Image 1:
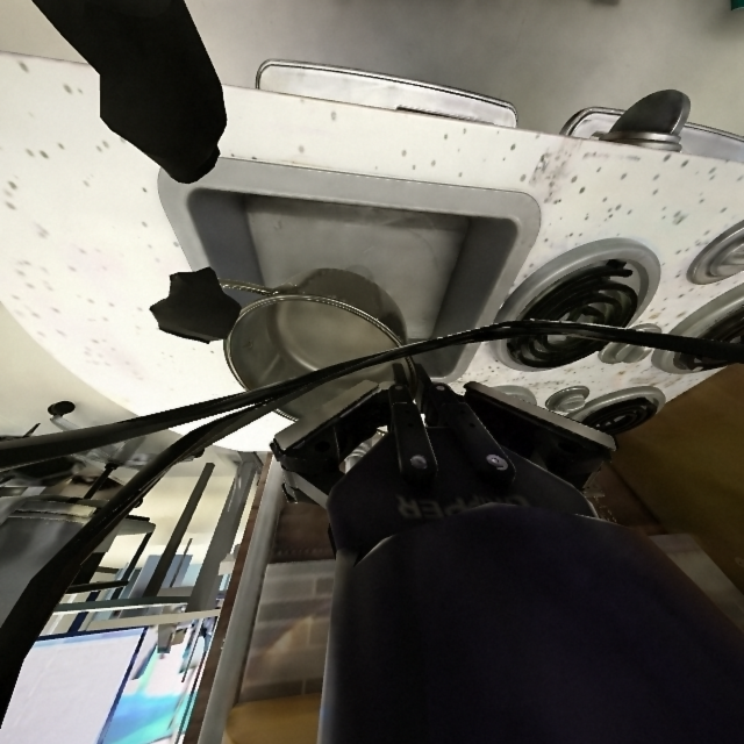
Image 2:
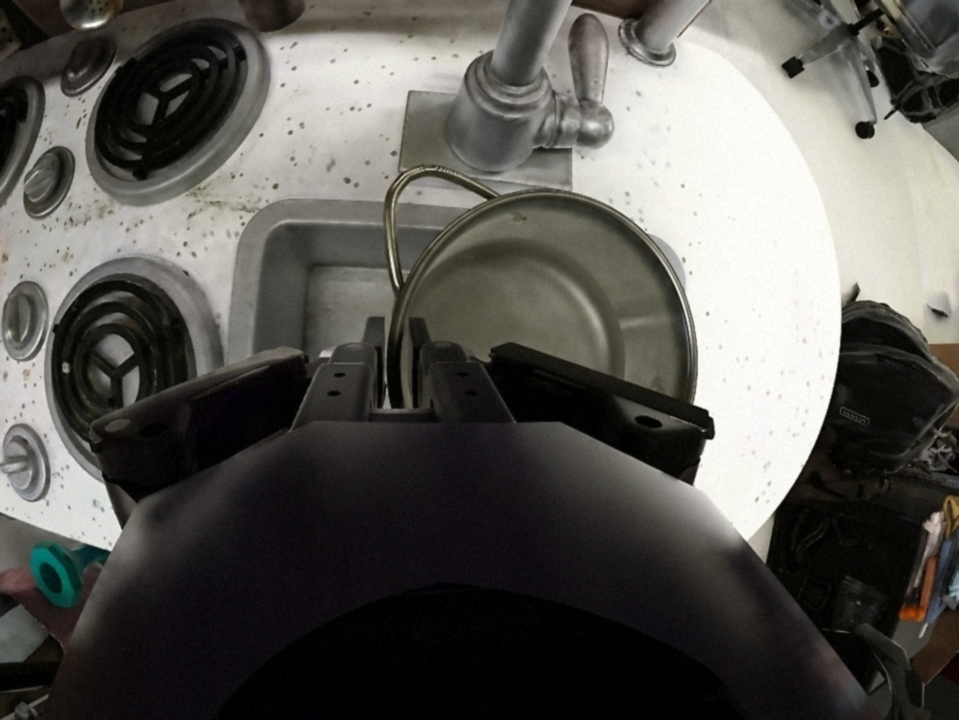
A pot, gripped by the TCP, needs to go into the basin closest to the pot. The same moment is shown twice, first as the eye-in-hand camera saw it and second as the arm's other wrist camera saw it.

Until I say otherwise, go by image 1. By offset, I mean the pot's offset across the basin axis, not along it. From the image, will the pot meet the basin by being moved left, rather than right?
No

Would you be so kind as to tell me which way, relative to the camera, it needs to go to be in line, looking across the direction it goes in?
Toward the camera

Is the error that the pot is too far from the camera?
Yes

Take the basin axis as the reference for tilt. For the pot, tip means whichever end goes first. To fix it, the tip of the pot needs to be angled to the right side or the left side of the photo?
It needs to be angled to the left side.
